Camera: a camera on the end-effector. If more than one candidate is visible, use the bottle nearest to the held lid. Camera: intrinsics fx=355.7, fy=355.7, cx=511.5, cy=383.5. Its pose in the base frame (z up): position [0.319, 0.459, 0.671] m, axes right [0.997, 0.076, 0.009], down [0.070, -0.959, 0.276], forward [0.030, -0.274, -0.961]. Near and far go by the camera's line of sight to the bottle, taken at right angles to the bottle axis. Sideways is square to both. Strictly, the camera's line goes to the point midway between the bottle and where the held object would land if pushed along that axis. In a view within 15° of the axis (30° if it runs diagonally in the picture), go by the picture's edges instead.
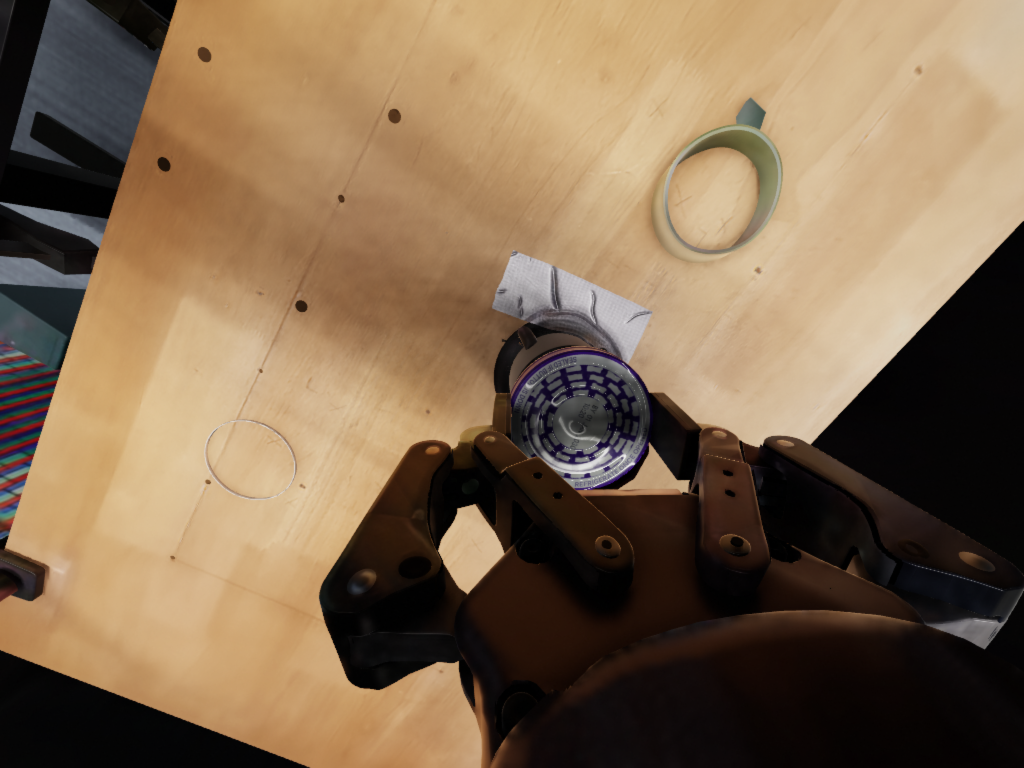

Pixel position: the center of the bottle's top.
[590, 446]

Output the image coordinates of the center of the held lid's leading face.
[576, 418]

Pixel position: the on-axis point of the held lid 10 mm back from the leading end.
[581, 424]

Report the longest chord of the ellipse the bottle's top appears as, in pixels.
120

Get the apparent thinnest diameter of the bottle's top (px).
106

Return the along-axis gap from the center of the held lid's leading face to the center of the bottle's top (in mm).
8.5

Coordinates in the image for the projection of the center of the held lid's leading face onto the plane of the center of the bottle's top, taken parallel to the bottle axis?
[573, 411]

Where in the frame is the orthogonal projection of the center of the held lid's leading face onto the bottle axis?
[594, 454]

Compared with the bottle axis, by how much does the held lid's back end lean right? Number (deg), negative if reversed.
2

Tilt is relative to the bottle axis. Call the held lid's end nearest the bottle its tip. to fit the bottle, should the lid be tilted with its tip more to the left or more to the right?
right

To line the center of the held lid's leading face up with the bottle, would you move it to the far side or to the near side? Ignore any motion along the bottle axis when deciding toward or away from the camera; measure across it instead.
Far side

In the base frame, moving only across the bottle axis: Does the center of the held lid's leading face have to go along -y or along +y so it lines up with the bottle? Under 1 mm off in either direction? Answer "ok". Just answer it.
-y

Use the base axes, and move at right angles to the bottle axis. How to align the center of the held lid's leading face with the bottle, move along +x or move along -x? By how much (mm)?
10.7 mm +x

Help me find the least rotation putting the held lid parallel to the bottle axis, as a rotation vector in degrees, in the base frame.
[4, 0, 0]

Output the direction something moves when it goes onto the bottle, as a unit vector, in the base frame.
[0.00, 0.00, -1.00]

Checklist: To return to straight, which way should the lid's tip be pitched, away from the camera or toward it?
The tip should be pitched 4° toward the camera.
